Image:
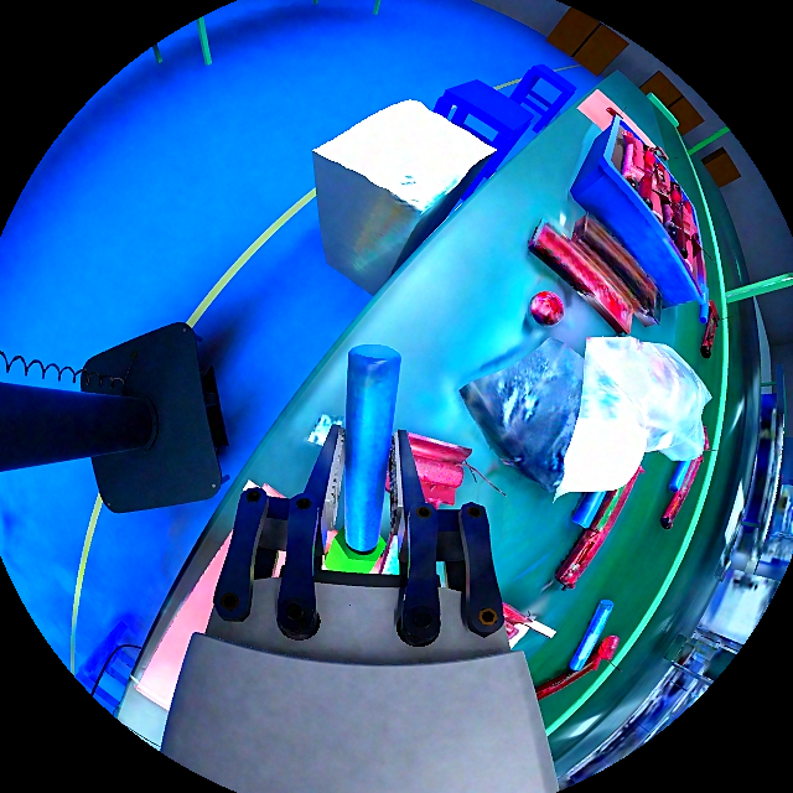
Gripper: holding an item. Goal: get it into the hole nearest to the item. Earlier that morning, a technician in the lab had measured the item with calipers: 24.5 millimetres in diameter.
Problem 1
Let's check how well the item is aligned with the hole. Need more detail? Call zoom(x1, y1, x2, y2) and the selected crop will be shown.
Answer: zoom(330, 450, 460, 580)
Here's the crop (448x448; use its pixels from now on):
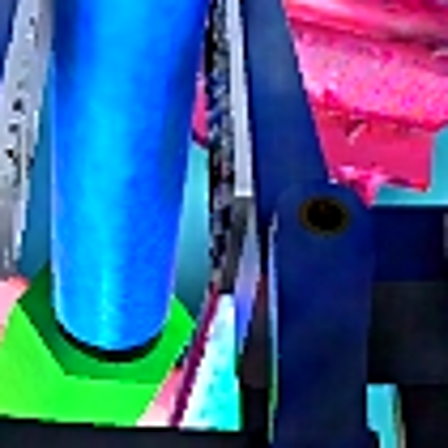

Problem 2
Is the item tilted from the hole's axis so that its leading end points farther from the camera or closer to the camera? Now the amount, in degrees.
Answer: 6 deg farther

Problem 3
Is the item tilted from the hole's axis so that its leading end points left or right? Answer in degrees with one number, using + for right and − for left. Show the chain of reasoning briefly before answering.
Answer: Leading end at (112, 306)
50 mm back along its center line: (120, 151)
If it were straight, that would be at (186, 156)
The difference has a component of 60.7 px left
At about 5.51 px/mm, that's 60.7 / 5.51 = 11.0 mm
Its tail end leans asin(11.0 / 50) = 13° that way, so its leading end points right
=> 13
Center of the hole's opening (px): (107, 314)
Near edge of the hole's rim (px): (86, 356)
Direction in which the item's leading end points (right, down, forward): [-0.11, 0.88, 0.46]
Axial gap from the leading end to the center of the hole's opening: 3.7 mm
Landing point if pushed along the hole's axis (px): (107, 315)
